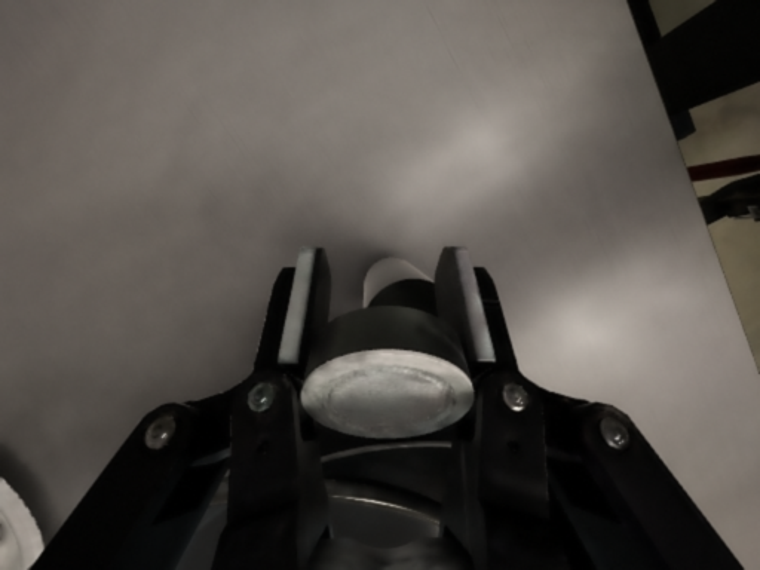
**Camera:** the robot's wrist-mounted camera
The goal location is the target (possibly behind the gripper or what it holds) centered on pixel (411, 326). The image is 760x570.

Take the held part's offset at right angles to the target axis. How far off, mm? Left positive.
11.1 mm
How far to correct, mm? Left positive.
-11.1 mm
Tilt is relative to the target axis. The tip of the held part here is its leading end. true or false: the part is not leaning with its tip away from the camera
true
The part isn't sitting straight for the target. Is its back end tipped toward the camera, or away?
Away
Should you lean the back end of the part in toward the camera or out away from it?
toward
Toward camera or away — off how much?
7.3 mm toward the camera.
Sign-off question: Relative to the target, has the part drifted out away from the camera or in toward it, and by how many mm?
In toward the camera, 7.3 mm
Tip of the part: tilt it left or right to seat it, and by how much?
Left by 10°
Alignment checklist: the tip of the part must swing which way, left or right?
left
